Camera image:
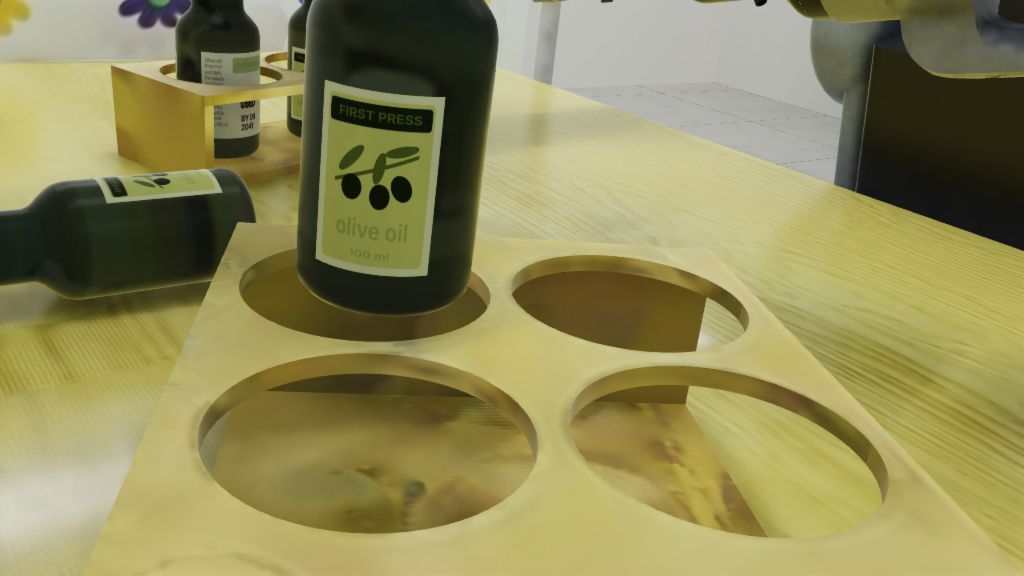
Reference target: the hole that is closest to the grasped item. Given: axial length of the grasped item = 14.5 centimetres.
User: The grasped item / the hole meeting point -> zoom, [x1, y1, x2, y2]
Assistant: [180, 0, 700, 520]
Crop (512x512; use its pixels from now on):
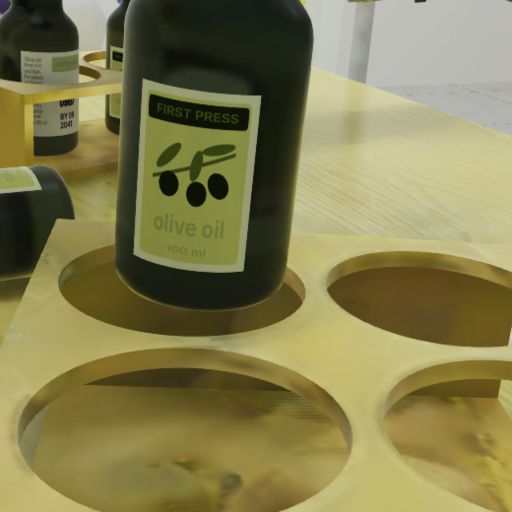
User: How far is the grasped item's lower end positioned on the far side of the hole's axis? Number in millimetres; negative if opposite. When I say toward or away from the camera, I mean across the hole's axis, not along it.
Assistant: -5
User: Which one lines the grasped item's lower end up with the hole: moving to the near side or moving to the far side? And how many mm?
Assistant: far side, 5 mm
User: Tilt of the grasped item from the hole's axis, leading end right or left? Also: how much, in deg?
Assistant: left, 1 degree
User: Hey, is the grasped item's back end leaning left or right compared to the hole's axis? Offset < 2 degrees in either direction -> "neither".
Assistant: neither
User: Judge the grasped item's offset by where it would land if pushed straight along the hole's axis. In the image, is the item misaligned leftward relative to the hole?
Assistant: No
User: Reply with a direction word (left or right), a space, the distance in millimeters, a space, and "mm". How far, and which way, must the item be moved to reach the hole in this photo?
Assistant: left 4 mm
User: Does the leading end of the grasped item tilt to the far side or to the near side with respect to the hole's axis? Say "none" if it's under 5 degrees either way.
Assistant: none
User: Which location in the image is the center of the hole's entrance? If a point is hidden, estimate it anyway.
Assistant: [184, 282]
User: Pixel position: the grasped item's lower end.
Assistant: [199, 281]
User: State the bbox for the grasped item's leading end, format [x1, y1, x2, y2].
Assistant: [121, 251, 277, 315]
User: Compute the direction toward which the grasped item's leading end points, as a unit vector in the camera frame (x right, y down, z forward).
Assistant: [-0.13, 0.91, 0.39]
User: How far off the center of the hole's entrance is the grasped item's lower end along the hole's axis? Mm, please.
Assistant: 3 mm
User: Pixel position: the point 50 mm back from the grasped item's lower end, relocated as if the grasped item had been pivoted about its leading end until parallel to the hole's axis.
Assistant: [210, 102]
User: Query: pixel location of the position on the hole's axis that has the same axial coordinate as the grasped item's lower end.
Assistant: [185, 273]
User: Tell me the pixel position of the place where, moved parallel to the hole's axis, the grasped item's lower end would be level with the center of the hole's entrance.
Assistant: [199, 290]
